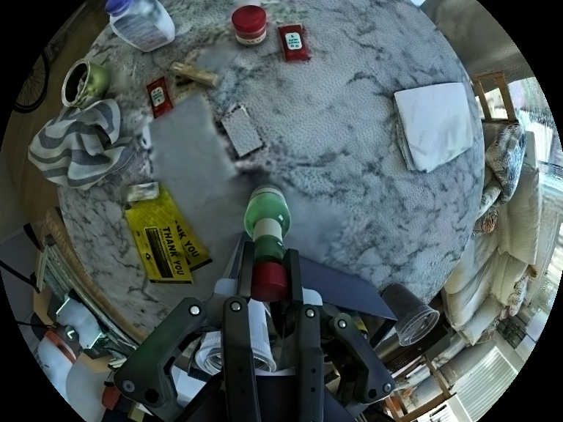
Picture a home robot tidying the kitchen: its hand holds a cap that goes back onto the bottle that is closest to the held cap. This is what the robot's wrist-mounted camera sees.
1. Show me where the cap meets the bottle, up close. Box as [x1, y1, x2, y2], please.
[220, 230, 320, 330]
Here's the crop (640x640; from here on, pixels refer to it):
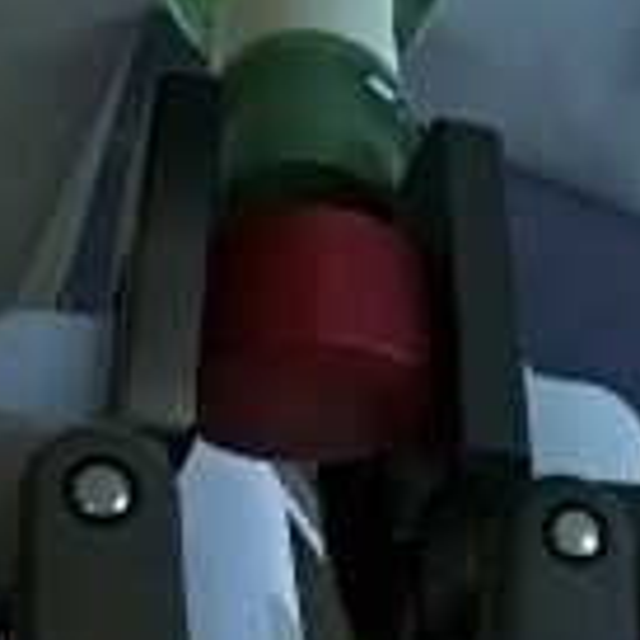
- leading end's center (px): (302, 277)
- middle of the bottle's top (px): (304, 235)
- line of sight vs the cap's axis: 55.0°
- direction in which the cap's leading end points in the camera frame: [-0.05, -0.60, 0.80]
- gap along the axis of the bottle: 6.9 mm
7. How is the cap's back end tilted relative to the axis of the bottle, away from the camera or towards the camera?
away
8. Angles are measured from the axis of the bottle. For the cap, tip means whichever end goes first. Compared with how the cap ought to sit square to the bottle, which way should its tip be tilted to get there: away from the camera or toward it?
Away from the camera
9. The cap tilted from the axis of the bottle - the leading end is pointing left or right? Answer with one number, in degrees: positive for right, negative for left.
0.2
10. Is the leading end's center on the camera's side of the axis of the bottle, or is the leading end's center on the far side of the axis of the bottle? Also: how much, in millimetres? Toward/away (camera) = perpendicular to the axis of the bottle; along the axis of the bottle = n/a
far side, 0.3 mm
